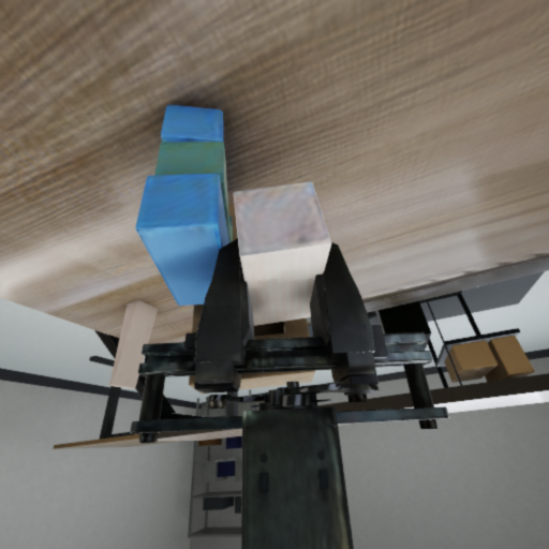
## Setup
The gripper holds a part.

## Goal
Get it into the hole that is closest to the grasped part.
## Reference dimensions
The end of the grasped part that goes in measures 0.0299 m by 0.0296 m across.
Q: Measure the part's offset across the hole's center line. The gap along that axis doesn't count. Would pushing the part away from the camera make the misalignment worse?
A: No
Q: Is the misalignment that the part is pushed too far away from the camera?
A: No
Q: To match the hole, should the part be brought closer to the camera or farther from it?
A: Farther
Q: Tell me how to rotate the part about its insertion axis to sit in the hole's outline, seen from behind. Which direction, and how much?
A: Clockwise, 3 degrees
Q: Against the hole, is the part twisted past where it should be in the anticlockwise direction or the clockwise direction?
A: anticlockwise
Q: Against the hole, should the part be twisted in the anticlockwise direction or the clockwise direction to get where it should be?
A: clockwise
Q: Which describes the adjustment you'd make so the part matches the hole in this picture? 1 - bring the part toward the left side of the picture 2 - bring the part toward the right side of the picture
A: 1
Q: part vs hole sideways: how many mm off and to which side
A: 14.7 mm, right
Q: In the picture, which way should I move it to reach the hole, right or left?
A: left
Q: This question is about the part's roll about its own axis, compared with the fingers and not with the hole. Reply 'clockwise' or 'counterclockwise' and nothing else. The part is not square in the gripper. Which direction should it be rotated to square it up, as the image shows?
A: clockwise
